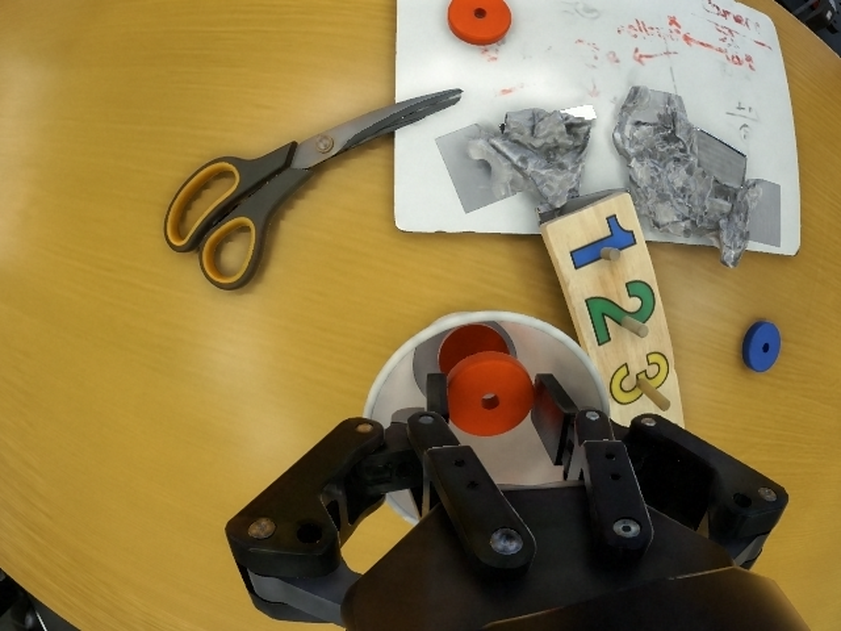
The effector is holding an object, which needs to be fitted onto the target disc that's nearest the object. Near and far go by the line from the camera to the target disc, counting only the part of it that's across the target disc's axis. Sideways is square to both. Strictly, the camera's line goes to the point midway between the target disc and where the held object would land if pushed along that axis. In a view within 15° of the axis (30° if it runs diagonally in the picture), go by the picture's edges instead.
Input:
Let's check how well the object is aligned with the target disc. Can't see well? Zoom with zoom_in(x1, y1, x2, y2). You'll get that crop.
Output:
zoom_in(390, 320, 560, 490)
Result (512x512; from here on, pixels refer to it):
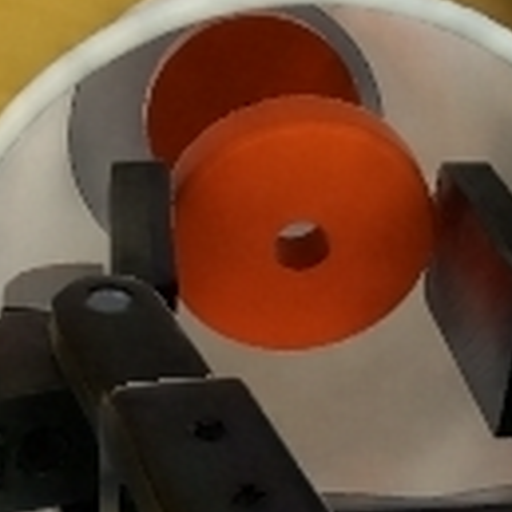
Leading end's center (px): (292, 209)
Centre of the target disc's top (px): (255, 123)
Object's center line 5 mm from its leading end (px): (297, 228)
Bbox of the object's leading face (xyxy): [160, 91, 421, 315]
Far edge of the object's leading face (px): (334, 305)
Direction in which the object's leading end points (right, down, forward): [0.01, -0.36, 0.93]
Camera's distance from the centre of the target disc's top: 21.5 cm
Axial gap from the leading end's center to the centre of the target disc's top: 4.02 cm
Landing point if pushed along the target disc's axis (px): (260, 134)
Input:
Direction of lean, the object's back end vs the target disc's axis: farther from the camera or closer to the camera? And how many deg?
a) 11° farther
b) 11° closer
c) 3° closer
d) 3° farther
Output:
a
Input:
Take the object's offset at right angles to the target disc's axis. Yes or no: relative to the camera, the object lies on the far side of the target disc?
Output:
Yes
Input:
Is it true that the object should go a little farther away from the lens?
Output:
No
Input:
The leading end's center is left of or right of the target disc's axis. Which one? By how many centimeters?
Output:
0.02 cm right
